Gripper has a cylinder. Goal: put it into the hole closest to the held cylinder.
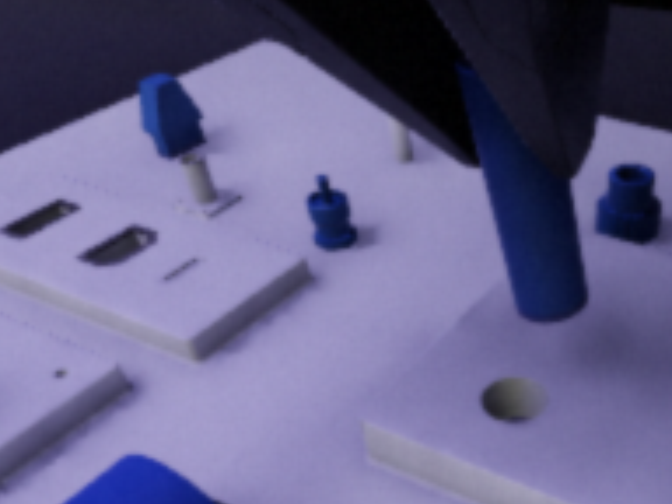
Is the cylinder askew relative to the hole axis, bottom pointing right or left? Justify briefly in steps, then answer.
Bottom at [552, 302]
30 mm back along its center line: [525, 167]
If it were straight, that would be at [551, 164]
The difference has a component of 26.3 px left
At about 5.34 px/mm, that's 26.3 / 5.34 = 4.9 mm
Its top leans asin(4.9 / 30) = 9° that way, so its bottom points right
=> Right
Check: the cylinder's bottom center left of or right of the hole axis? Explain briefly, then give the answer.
Bottom at [552, 302], hole at [515, 398]
Gap along the axis ≈ 28.4 mm
Pushed straight in, it lands at [552, 401]
Its miss has a component of 37.4 px right
Scale that way ≈ 4.04 px/mm
Offset = 37.4 / 4.04 = 9.3 mm
=> Right
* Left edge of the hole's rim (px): [481, 399]
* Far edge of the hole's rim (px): [515, 376]
